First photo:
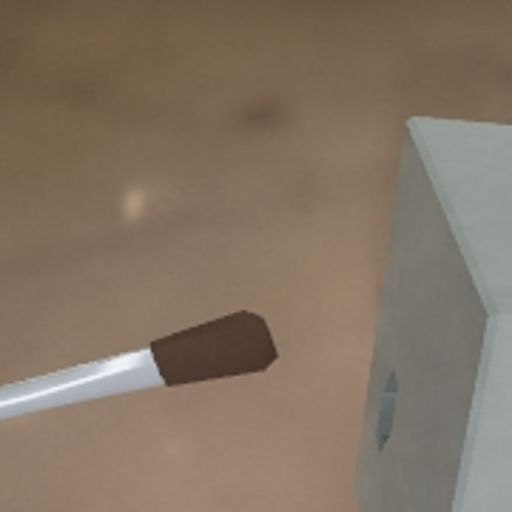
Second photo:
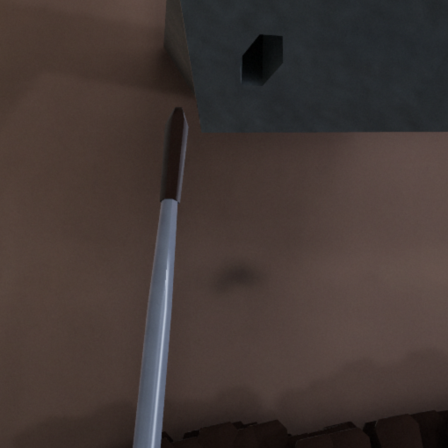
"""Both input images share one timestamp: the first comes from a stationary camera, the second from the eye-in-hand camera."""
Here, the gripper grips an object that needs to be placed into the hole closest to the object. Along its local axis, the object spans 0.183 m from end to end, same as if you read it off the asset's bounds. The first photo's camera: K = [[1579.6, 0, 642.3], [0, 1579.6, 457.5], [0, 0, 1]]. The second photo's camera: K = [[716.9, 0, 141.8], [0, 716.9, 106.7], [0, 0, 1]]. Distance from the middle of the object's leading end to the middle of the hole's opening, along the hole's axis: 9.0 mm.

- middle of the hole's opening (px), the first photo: x=386, y=411
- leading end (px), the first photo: x=271, y=336
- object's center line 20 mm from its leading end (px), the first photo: x=44, y=393
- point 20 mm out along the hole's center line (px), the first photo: x=144, y=406
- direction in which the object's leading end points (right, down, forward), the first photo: [0.96, -0.25, 0.10]
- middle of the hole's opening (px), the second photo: x=261, y=61
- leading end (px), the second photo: x=177, y=112
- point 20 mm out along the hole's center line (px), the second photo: x=258, y=208
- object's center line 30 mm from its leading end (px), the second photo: x=151, y=402
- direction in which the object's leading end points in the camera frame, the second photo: [0.10, -0.95, 0.28]
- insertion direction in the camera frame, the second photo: [0.11, -0.78, 0.61]
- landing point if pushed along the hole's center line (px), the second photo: x=184, y=52
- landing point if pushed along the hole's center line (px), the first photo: x=372, y=340
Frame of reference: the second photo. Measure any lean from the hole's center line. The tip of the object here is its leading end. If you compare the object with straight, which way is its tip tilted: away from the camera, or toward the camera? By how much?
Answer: Toward the camera, 21.3 degrees
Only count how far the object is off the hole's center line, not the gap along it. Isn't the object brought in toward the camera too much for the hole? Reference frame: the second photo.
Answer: Yes
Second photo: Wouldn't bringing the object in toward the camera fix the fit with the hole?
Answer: No
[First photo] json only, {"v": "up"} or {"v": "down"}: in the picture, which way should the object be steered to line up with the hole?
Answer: {"v": "down"}
